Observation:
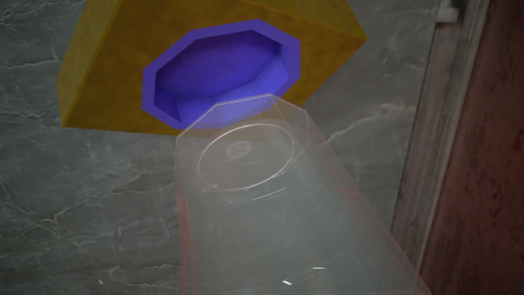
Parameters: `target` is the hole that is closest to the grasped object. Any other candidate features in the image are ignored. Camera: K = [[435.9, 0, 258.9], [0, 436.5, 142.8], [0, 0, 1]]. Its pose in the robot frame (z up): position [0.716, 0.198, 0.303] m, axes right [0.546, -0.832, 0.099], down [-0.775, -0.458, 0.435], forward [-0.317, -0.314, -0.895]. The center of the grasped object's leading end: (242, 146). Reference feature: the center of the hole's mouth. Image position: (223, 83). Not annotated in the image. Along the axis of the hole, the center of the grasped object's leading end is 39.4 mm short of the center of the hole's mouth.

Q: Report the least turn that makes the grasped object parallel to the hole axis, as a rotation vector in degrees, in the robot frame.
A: [8, -8, -1]

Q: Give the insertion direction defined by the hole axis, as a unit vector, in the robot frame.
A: [0.34, 0.49, -0.80]

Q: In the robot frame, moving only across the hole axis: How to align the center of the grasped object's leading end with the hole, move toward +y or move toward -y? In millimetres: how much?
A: 3.1 mm -y

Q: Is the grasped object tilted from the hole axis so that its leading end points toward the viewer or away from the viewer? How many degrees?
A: 11° away

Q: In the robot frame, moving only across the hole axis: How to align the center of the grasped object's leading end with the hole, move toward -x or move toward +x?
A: -x

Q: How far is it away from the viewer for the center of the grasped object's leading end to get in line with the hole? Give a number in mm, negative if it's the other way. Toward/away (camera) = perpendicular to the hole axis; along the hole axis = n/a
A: 4.2

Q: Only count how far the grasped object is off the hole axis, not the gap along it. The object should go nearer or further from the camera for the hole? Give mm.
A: Further, 4.2 mm.
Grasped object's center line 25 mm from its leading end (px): (258, 190)
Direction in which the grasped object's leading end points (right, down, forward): [-0.29, -0.73, 0.62]
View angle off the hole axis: 54°
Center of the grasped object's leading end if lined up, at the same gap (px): (246, 149)
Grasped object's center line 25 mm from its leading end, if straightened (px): (259, 195)
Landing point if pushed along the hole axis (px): (220, 79)
